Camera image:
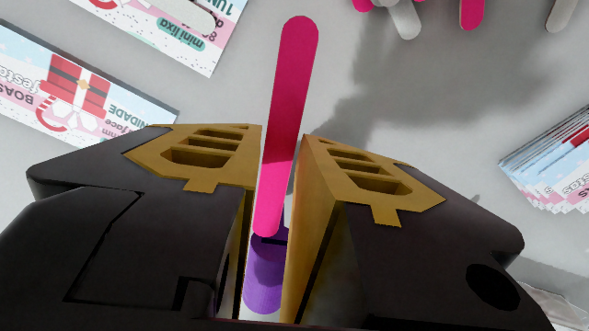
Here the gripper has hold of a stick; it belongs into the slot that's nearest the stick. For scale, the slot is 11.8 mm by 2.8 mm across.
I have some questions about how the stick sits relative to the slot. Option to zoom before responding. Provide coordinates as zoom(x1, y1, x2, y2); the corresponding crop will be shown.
zoom(230, 160, 350, 280)
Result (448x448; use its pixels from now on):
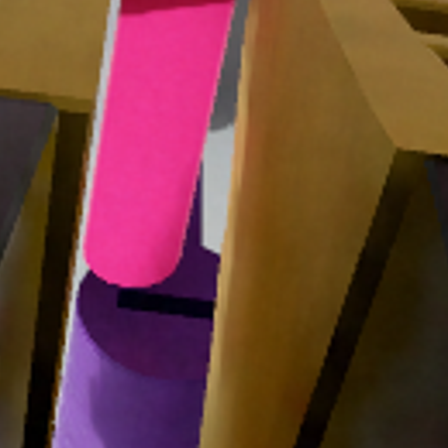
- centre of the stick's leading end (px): (125, 283)
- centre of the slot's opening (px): (170, 304)
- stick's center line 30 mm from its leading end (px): (167, 55)
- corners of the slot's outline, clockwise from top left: (119, 288), (222, 302), (222, 321), (116, 307)
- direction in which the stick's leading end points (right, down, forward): [-0.18, 0.82, 0.54]
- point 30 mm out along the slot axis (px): (216, 101)
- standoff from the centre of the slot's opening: 0.007 m
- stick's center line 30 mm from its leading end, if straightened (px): (168, 61)
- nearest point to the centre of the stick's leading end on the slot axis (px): (180, 262)
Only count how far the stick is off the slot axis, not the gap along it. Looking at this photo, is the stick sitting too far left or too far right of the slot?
It's sitting too far left.
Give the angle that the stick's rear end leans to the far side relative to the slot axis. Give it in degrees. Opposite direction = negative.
2
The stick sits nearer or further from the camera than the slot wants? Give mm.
Nearer, 4 mm.
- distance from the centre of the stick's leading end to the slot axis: 0.007 m
